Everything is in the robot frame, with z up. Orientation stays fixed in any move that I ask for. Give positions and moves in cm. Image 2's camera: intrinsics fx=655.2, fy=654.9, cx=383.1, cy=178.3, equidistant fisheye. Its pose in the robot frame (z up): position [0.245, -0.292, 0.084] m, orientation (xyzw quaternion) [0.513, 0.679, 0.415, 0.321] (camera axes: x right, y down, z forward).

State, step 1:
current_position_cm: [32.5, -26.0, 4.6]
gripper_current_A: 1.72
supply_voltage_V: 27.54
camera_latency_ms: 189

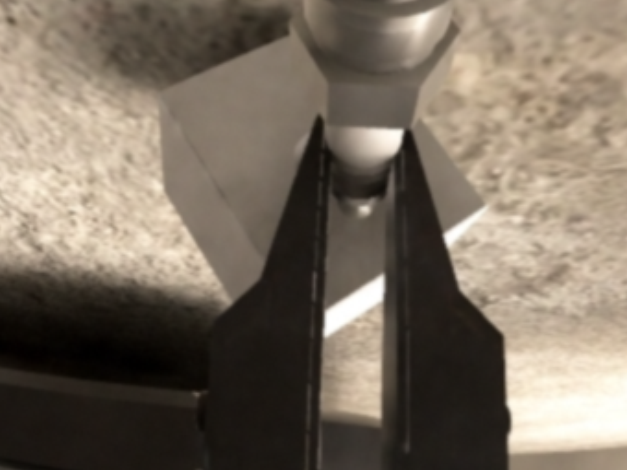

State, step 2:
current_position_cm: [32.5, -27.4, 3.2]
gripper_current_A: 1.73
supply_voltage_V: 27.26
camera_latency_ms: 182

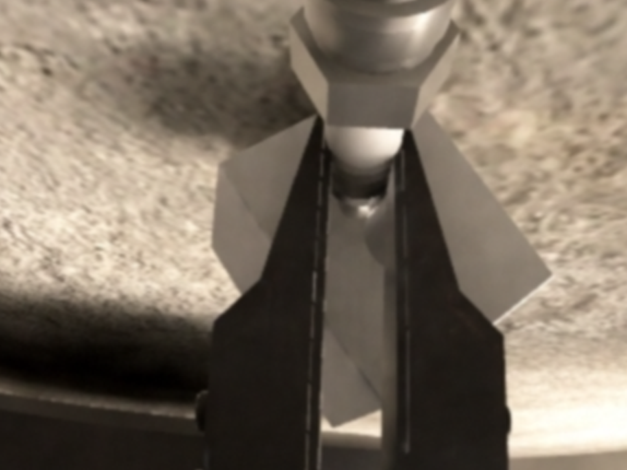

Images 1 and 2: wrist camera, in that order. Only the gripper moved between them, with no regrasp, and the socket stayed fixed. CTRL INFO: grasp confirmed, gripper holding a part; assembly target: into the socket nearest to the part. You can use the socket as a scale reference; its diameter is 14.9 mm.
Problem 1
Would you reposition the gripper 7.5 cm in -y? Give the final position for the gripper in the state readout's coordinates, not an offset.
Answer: [32.5, -34.9, 3.2]
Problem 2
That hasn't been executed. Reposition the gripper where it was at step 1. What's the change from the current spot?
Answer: [0.0, 1.4, 1.4]
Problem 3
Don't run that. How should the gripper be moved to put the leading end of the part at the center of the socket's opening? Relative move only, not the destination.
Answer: [1.6, 1.3, -0.2]
